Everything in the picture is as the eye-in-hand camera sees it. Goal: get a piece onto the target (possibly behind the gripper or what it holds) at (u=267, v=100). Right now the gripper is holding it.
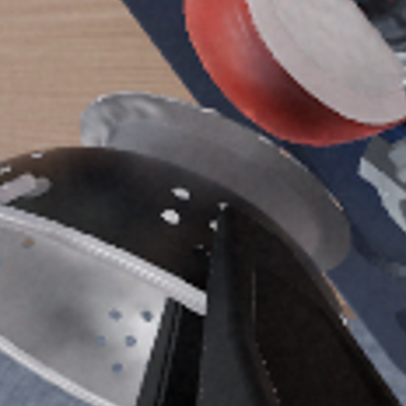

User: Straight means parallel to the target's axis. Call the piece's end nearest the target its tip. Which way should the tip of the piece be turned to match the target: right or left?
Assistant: Right

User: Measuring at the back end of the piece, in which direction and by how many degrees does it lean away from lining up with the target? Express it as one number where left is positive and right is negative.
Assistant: -4°

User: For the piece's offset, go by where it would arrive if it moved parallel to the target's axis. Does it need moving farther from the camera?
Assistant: Yes.
